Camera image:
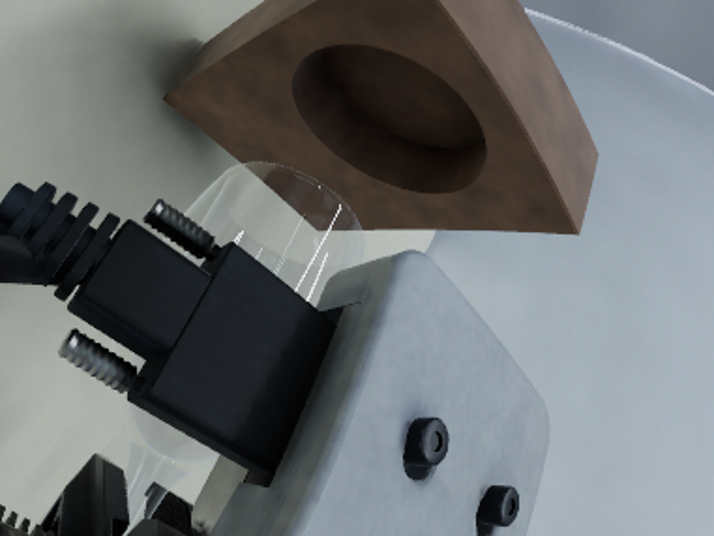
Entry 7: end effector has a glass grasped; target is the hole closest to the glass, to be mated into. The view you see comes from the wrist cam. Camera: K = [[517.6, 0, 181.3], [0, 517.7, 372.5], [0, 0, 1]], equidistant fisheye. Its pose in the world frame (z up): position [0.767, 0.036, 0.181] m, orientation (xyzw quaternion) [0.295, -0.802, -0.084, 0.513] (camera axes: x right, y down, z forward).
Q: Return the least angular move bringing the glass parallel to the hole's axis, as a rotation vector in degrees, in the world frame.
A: [-5, -1, 8]
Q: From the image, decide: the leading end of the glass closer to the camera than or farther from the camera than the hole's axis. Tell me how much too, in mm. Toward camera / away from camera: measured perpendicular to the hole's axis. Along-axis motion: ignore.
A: Farther, 32 mm
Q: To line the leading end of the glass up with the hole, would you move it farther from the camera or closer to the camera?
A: Closer
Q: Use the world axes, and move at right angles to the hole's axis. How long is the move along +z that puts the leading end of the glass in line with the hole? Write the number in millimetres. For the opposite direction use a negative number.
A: 25
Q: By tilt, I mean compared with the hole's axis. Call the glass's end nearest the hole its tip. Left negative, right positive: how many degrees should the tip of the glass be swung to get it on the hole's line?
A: 1.6°
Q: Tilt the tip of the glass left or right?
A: Right
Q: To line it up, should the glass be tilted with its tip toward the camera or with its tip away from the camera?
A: Tilt it 9.9° with its tip toward the camera.
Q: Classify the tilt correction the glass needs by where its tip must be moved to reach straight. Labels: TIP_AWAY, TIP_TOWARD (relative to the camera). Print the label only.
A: TIP_TOWARD
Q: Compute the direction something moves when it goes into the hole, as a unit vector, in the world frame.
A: [0.15, -0.99, 0.00]
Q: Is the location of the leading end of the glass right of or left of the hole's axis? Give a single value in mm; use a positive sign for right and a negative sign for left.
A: -13
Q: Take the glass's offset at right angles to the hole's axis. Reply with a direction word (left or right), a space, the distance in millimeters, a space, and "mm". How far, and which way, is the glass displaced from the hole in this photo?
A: left 13 mm
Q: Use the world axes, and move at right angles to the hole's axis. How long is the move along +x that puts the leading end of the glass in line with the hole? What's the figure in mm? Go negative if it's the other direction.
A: 24
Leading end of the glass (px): (289, 218)
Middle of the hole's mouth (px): (386, 126)
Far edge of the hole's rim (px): (358, 169)
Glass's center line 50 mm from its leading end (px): (227, 332)
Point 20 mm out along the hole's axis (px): (363, 169)
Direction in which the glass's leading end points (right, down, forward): [0.48, -0.85, 0.21]
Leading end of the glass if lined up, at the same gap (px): (344, 204)
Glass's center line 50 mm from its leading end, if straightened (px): (221, 336)
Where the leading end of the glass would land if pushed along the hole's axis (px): (329, 150)
